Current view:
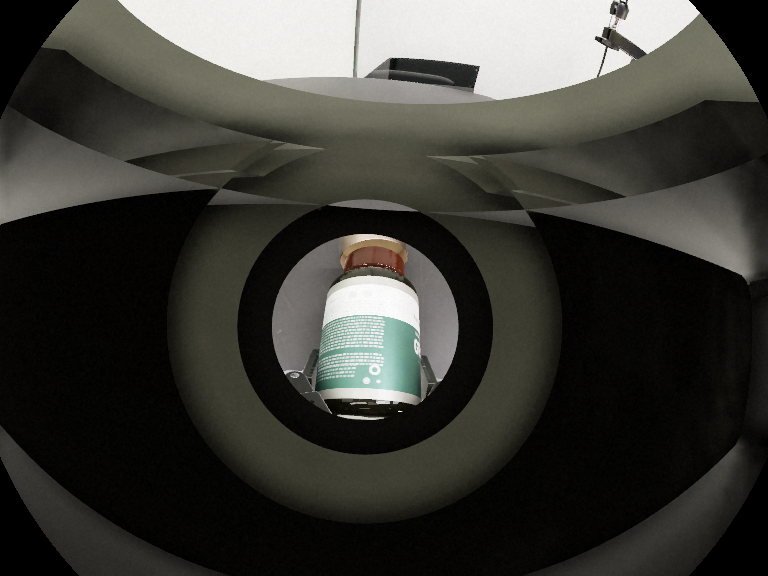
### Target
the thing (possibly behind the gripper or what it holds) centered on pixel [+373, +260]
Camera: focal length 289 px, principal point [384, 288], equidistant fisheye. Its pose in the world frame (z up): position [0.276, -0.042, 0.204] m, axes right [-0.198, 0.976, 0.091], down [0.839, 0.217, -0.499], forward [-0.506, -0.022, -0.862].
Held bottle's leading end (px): [374, 266]
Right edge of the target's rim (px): [407, 257]
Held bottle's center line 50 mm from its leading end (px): [371, 325]
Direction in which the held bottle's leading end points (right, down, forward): [0.03, -0.83, 0.56]
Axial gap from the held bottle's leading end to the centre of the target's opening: 5.8 mm
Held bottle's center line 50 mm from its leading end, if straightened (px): [379, 327]
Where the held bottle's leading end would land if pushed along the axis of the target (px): [374, 260]
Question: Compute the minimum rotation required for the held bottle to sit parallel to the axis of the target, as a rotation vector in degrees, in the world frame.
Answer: [-1, 4, 7]
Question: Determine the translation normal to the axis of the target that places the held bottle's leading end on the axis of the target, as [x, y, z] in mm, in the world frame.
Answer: [0.0, 0.0, -0.2]
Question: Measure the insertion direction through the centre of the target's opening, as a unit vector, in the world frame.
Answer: [-0.96, -0.28, 0.00]
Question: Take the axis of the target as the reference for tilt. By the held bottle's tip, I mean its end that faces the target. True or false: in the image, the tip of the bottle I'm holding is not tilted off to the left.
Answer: True
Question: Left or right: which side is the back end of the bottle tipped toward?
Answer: Left
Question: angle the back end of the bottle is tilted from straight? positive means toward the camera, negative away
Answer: +5°
